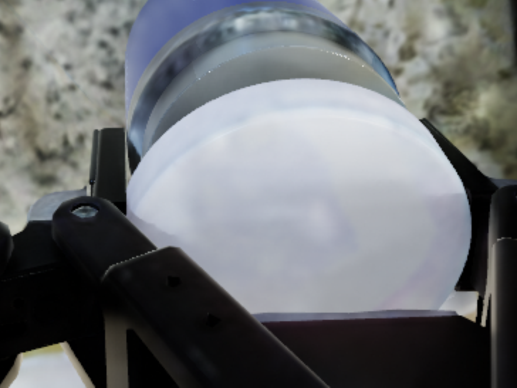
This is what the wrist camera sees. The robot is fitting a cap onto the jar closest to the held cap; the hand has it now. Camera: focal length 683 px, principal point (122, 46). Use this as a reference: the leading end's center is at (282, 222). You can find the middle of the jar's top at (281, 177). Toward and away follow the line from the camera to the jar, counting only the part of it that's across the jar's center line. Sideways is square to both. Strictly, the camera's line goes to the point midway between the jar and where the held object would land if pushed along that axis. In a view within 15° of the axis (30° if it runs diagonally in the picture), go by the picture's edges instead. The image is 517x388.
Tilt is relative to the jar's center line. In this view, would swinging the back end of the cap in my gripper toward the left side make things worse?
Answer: Yes

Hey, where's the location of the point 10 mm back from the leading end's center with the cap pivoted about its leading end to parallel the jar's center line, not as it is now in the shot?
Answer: (295, 250)

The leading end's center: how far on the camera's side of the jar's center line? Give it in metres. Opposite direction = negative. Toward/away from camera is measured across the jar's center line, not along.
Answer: -0.005

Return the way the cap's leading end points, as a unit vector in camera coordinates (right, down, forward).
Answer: [-0.01, -0.43, 0.91]

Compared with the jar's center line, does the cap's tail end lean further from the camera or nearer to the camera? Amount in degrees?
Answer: further, 8 degrees

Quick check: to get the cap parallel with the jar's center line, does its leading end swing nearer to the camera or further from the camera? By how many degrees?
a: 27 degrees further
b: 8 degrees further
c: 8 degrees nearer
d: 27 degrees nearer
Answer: b

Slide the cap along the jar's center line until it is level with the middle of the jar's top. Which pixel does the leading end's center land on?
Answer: (273, 202)

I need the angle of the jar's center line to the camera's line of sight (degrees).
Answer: 30 degrees

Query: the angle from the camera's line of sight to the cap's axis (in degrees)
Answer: 41 degrees
